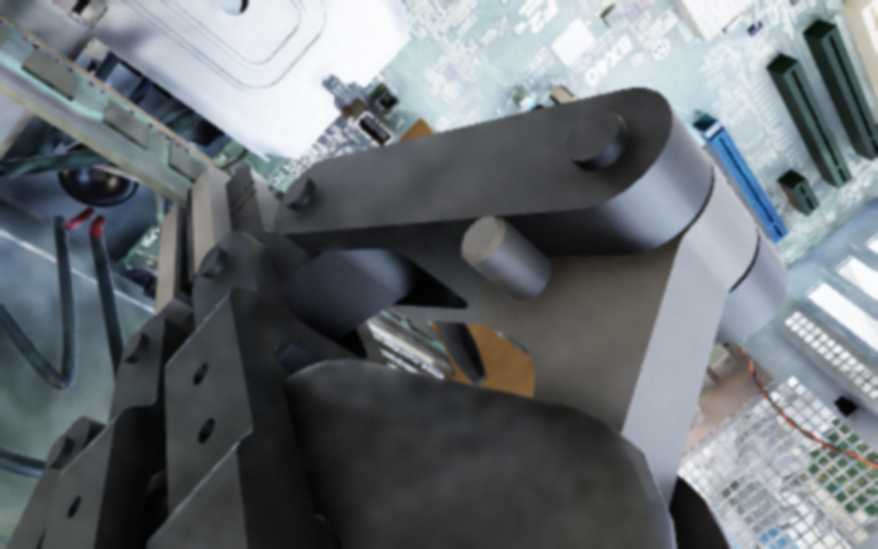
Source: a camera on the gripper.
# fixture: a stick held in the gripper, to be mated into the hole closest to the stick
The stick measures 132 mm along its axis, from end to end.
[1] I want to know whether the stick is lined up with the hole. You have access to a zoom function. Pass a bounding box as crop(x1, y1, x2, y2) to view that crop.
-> crop(60, 69, 540, 549)
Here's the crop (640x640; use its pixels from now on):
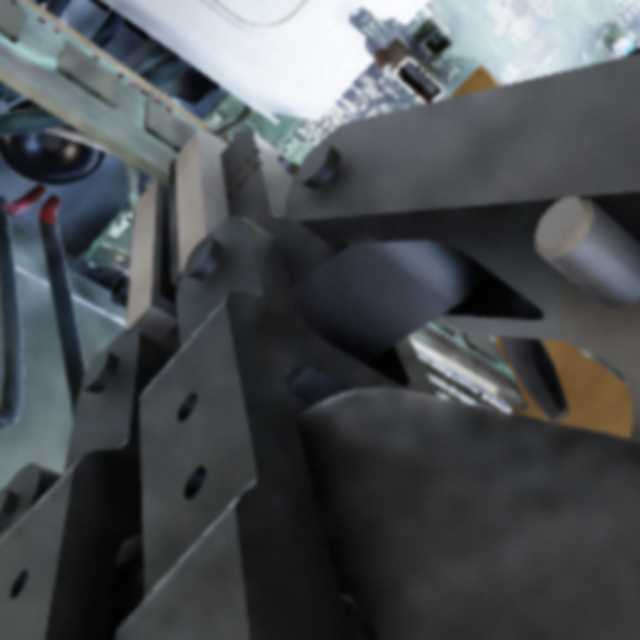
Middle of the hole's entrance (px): (528, 357)
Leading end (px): (504, 362)
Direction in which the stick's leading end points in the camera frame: [0.65, 0.49, 0.57]
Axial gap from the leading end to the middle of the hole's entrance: 2.6 mm
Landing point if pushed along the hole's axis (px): (512, 367)

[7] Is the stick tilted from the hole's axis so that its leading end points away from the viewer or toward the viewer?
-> Toward

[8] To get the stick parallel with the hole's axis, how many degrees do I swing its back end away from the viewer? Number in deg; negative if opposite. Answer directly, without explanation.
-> -2

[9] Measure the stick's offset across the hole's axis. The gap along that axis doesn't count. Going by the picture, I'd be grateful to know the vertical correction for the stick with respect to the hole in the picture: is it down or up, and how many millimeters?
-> Up, 3.8 mm

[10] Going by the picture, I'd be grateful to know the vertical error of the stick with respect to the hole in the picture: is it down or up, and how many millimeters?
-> Down, 3.8 mm
